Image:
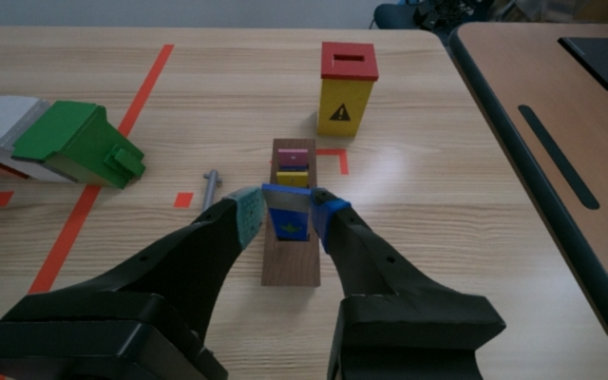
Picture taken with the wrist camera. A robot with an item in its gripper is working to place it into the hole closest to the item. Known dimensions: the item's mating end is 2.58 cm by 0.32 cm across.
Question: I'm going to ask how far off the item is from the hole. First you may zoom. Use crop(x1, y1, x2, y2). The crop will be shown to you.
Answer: crop(240, 190, 340, 290)
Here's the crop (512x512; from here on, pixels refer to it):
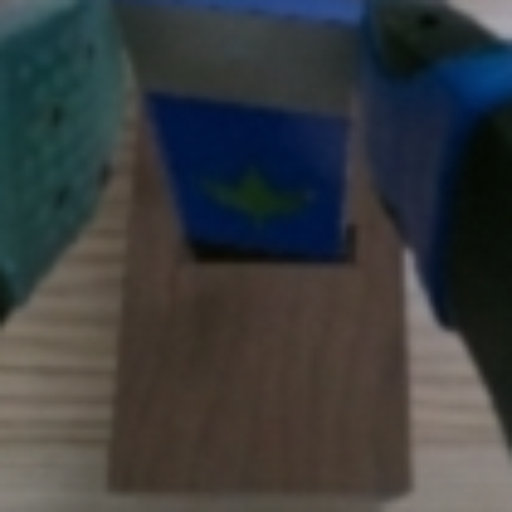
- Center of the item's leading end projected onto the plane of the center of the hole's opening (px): (264, 244)

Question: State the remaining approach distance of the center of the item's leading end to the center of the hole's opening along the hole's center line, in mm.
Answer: Unclear from nearly end-on: about 0 to 8 mm. A side view would settle it.
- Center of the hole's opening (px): (265, 246)

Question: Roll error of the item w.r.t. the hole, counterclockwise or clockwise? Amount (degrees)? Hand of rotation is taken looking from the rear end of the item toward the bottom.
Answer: 8.2 deg clockwise

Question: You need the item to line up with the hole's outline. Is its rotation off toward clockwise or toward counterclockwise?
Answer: It's off toward clockwise.

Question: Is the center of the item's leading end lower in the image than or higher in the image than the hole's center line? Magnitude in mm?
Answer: 0.3 mm higher
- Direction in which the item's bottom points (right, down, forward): [-0.01, 0.52, 0.85]
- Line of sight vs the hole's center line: 14.0 deg
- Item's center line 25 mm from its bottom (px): (257, 182)
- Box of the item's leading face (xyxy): [184, 219, 343, 260]

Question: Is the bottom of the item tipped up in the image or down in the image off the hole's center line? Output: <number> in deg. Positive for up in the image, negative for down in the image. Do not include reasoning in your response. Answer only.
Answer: -4.6

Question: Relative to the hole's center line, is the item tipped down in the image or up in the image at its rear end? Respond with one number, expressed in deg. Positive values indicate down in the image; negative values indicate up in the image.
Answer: -4.6
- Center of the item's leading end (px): (263, 240)
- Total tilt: 4.6 deg
